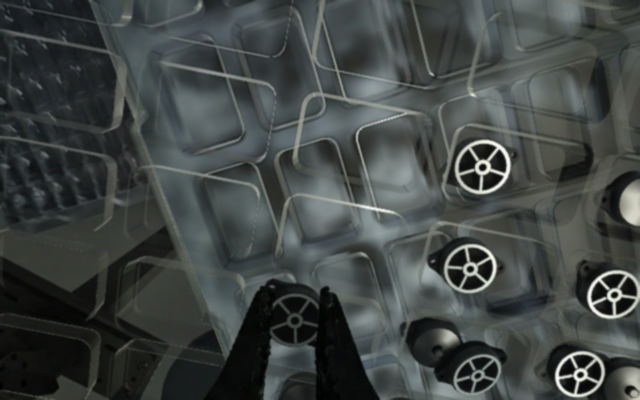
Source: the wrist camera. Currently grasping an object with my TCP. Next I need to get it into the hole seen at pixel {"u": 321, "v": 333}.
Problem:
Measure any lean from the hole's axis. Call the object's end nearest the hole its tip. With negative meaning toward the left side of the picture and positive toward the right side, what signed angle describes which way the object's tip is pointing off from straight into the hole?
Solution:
-6°

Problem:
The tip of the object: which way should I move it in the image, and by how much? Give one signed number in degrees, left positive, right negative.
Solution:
-6°

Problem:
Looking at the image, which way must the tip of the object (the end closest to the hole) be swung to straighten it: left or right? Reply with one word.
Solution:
right

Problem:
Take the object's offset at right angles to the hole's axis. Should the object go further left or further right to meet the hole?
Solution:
right

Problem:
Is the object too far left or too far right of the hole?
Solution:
left

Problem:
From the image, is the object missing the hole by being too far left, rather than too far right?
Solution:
Yes

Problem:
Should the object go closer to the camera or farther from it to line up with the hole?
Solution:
Farther

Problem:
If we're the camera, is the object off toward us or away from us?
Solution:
toward us
